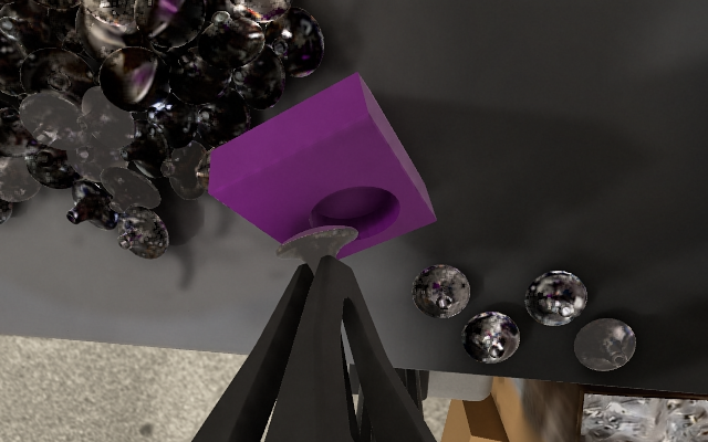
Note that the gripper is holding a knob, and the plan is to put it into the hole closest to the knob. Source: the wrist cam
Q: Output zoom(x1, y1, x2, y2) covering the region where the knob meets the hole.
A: zoom(110, 50, 450, 390)
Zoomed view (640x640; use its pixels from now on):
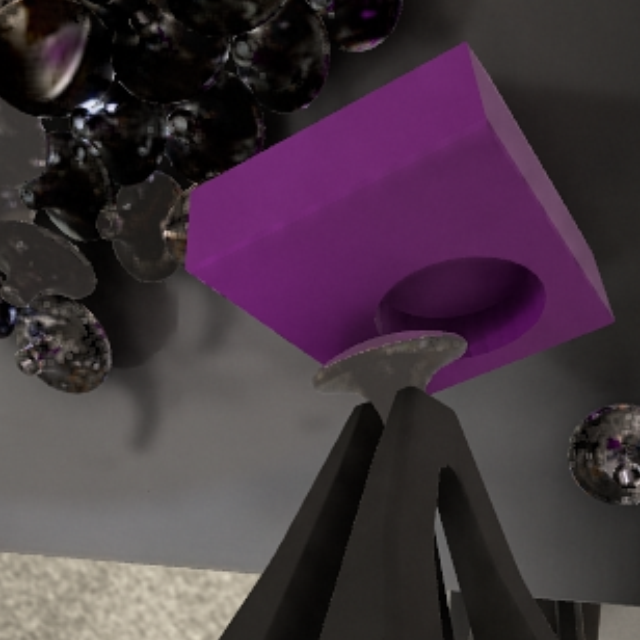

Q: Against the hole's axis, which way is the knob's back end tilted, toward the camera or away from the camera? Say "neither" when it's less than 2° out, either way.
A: away

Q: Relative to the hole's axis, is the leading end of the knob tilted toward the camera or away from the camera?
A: toward

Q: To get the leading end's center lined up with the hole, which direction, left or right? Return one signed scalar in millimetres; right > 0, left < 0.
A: 15.6

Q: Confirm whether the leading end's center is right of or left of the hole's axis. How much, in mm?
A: left, 15.6 mm

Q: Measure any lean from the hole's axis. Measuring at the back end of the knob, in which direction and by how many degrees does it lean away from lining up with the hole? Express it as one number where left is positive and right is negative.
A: -6°

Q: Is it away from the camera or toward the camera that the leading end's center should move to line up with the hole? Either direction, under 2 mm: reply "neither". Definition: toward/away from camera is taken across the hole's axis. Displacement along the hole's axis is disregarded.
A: neither

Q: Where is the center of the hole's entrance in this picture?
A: [461, 312]

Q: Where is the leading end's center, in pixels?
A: [384, 339]

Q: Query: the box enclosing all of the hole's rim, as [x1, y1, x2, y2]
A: [376, 256, 545, 359]

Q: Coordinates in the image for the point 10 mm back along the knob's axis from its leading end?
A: [397, 389]

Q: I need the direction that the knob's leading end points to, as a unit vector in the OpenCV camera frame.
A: [-0.27, -0.94, 0.22]

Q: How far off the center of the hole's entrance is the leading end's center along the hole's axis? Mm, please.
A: 4.4 mm

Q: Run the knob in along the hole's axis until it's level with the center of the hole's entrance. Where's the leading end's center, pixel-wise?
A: [382, 320]

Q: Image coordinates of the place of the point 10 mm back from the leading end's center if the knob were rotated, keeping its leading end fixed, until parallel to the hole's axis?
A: [389, 384]

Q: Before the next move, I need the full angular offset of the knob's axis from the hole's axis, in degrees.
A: 22°
